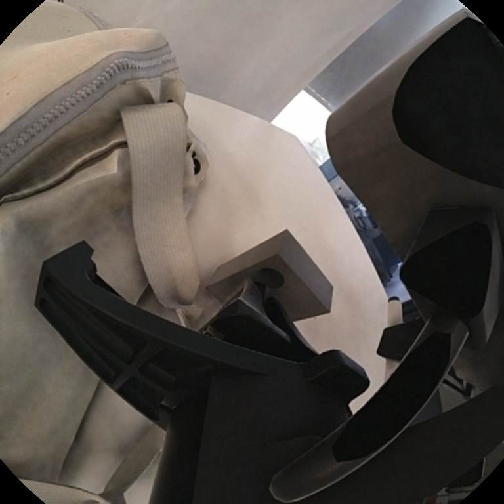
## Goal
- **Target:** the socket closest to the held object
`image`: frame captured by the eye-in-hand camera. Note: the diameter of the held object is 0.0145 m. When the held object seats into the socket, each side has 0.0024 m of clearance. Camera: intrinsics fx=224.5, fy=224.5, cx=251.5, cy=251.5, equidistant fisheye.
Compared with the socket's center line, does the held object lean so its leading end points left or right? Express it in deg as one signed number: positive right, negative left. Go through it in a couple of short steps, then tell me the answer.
Leading end at [258, 289]
10 mm back along its center line: [255, 299]
If it were straight, that would be at [253, 300]
The difference has a component of 1.1 px right
At about 1.55 px/mm, that's 1.1 / 1.55 = 0.7 mm
Its rear end leans asin(0.7 / 10) = 4° that way, so its leading end points left
Answer: -4
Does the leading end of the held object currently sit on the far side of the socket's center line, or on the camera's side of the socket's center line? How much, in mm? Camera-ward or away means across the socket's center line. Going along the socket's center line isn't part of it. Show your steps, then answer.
Leading end at [258, 289], socket at [270, 278]
Gap along the axis ≈ 3.5 mm
Pushed straight in, it lands at [260, 285]
Its miss has a component of 10.0 px away from the camera
Scale that way ≈ 0.95 px/mm
Offset = 10.0 / 0.95 = 10.5 mm
Answer: 10.5 mm to the far side
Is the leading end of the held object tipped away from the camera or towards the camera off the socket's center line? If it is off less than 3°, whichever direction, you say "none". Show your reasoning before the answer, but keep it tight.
Leading end at [258, 289]
10 mm back along its center line: [255, 299]
If it were straight, that would be at [253, 300]
The difference has a component of 1.2 px towards the camera
At about 0.87 px/mm, that's 1.2 / 0.87 = 1.4 mm
Its rear end leans asin(1.4 / 10) = 8° that way, so its leading end points away from the camera
Answer: away
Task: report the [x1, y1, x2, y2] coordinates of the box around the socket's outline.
[256, 267, 284, 288]
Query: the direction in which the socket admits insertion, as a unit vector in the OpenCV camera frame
[0.33, -0.62, 0.71]
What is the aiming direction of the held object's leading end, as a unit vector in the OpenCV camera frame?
[0.23, -0.55, 0.80]
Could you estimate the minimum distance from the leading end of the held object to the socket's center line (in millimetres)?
11.4
